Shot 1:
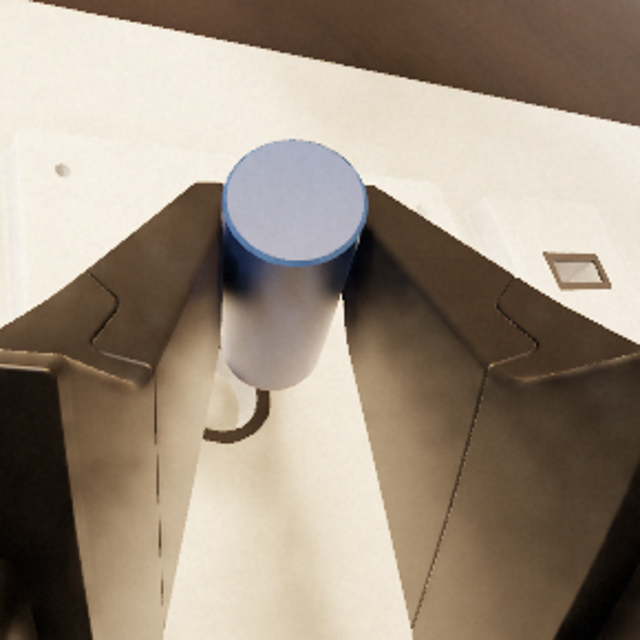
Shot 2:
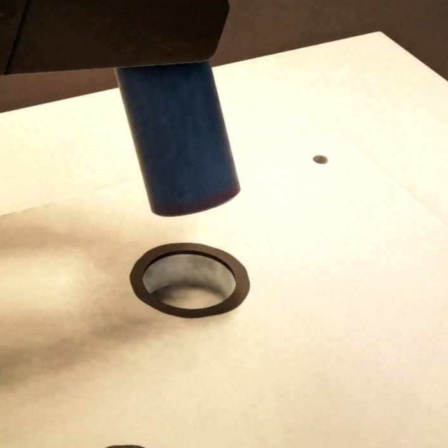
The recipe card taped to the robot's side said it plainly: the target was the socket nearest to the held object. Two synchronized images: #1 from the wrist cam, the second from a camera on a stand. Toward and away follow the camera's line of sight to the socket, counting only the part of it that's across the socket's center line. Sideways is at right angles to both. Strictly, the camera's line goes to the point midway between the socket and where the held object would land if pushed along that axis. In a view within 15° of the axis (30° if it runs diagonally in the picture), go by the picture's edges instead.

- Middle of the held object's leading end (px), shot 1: [271, 344]
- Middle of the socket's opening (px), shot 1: [215, 386]
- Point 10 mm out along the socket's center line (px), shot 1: [240, 363]
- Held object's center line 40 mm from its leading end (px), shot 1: [289, 235]
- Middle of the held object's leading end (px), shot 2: [196, 201]
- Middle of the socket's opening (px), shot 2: [189, 278]
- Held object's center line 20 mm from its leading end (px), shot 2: [168, 91]
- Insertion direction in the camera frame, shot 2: [-0.08, 0.82, 0.57]
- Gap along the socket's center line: 18.3 mm
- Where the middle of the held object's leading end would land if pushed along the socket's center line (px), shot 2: [190, 284]
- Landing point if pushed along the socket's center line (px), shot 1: [223, 389]
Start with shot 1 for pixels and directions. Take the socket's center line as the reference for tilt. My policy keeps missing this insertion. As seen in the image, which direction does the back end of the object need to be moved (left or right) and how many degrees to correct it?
Right, 11 degrees
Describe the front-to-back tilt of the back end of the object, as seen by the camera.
Leaning toward the camera
